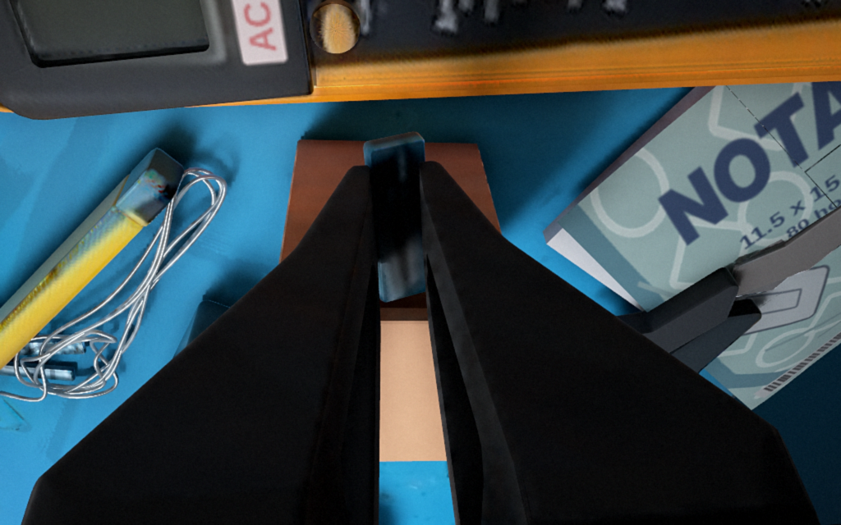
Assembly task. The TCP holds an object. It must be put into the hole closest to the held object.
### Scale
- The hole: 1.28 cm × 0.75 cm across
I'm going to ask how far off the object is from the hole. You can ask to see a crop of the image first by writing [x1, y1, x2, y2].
[290, 110, 600, 420]
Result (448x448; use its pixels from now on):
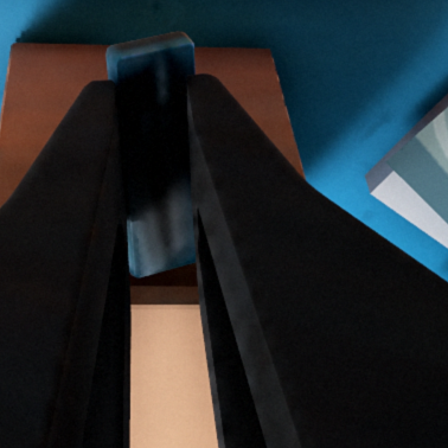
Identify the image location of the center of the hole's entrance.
(166, 267)
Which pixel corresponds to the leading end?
(164, 263)
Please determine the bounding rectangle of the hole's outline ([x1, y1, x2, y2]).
[114, 248, 219, 286]
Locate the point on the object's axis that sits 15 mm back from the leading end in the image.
(157, 156)
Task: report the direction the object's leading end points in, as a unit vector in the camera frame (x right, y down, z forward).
[0.04, 0.82, 0.57]
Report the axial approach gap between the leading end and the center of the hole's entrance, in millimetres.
2.9
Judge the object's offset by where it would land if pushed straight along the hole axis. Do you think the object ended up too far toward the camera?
Yes
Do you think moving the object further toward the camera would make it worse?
Yes
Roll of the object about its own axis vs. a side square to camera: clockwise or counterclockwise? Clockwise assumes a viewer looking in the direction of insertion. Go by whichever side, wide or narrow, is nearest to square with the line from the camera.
counterclockwise
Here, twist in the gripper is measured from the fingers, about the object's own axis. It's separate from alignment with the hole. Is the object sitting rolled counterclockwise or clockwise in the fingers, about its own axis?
counterclockwise
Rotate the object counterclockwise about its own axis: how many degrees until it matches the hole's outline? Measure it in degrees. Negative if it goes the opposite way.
-18.4
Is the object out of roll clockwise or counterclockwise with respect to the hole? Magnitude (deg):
18.4° counterclockwise
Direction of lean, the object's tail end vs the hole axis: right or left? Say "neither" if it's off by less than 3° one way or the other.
left
